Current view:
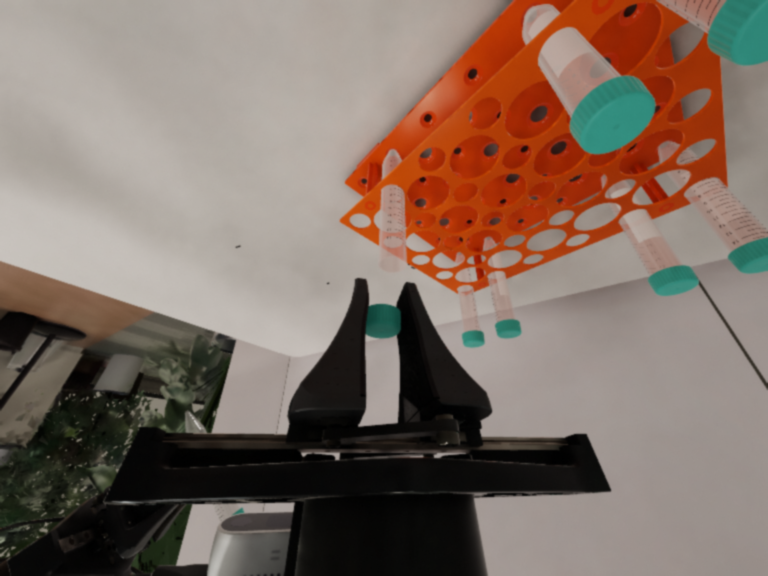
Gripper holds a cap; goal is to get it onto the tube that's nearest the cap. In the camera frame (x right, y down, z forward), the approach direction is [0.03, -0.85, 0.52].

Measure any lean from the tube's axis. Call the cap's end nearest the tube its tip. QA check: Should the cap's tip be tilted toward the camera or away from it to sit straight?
The tip should be tilted 3° toward the camera.
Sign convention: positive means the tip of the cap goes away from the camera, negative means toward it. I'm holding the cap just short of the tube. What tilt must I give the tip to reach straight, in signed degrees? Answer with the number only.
-3
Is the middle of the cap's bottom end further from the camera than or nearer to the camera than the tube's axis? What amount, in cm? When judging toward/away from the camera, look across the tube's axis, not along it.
0.53 cm further
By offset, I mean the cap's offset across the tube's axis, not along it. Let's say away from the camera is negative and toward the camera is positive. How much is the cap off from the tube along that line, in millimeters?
-5.3 mm
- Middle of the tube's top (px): (392, 264)
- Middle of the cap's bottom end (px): (381, 313)
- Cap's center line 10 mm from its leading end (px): (381, 330)
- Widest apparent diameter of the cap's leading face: 39 px
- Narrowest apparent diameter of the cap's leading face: 19 px
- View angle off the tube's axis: 54°
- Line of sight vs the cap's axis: 60°
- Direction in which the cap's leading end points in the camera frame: [0.00, -0.82, 0.57]
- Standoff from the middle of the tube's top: 2.96 cm
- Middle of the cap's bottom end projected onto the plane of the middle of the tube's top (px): (383, 269)
